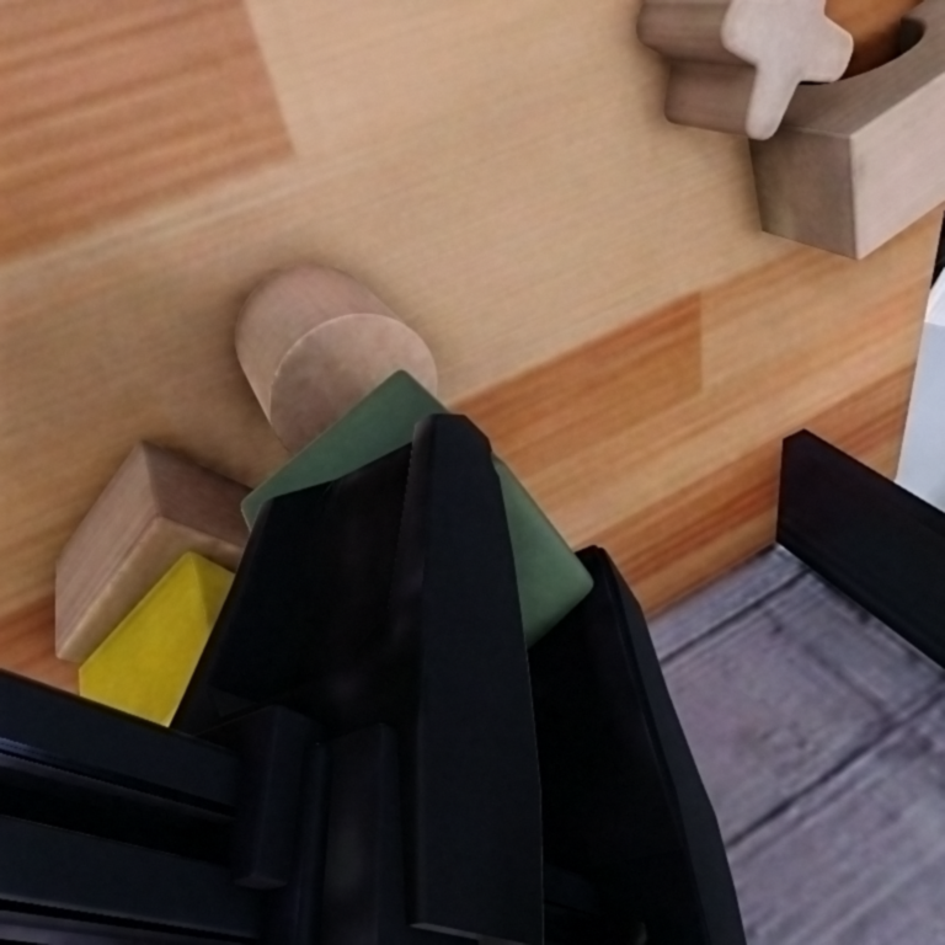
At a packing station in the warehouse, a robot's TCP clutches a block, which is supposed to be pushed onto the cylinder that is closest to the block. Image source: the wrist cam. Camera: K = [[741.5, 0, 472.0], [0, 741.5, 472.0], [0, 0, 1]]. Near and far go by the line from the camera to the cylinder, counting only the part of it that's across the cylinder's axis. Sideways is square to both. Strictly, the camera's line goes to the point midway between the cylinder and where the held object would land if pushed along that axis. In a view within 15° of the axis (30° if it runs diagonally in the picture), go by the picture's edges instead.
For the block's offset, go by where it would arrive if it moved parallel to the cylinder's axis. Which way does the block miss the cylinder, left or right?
left
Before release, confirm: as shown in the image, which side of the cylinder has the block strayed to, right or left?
Left
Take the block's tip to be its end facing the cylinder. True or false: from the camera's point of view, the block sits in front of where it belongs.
False
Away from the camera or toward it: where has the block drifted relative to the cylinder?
Away from it
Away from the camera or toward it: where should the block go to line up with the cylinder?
Toward it
